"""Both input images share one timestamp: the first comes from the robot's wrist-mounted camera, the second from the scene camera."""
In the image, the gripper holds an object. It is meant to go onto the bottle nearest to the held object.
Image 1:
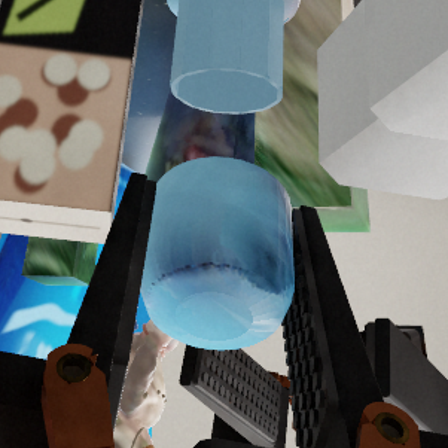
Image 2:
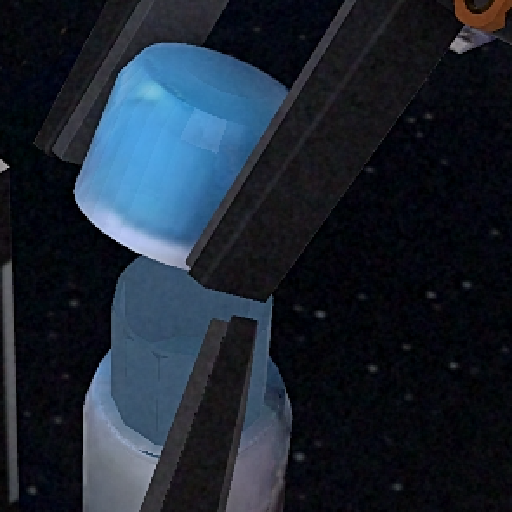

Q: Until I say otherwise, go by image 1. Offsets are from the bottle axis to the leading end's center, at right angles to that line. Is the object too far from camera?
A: Yes
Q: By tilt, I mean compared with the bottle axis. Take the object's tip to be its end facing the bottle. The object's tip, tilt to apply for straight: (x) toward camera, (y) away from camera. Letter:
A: x
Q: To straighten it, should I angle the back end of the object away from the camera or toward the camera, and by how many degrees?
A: Away from the camera, 28 degrees
